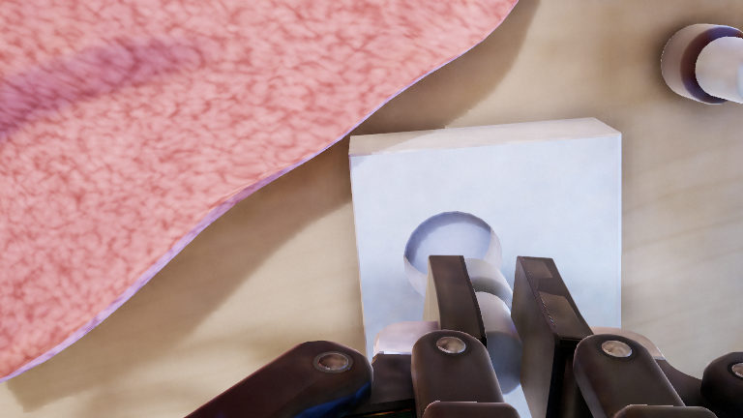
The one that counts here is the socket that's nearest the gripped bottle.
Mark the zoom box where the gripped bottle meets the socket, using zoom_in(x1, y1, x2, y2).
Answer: zoom_in(330, 168, 580, 418)
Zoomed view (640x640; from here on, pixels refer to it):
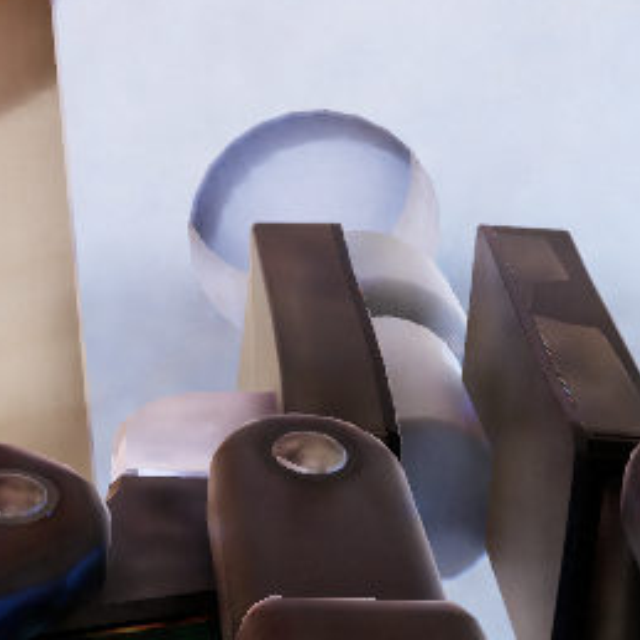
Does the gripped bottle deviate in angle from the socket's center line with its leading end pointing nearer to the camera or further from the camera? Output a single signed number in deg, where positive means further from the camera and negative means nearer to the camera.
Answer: 1
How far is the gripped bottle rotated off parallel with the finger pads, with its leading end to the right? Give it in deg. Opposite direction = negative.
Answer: 0
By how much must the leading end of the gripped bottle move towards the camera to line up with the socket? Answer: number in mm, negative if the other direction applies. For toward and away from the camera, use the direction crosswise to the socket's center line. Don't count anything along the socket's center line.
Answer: 6.6
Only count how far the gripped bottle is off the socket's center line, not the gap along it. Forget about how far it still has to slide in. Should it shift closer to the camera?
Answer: Yes
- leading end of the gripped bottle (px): (352, 324)
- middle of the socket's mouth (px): (314, 231)
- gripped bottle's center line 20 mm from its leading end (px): (380, 401)
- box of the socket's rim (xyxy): [188, 109, 440, 350]
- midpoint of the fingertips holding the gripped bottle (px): (400, 332)
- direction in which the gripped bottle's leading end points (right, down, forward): [-0.01, -0.23, 0.97]
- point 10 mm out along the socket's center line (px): (325, 265)
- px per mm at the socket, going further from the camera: 9.4
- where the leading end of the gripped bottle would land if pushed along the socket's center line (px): (340, 288)
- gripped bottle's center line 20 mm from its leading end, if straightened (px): (380, 406)
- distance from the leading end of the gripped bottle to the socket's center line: 6.6 mm
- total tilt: 1 degree
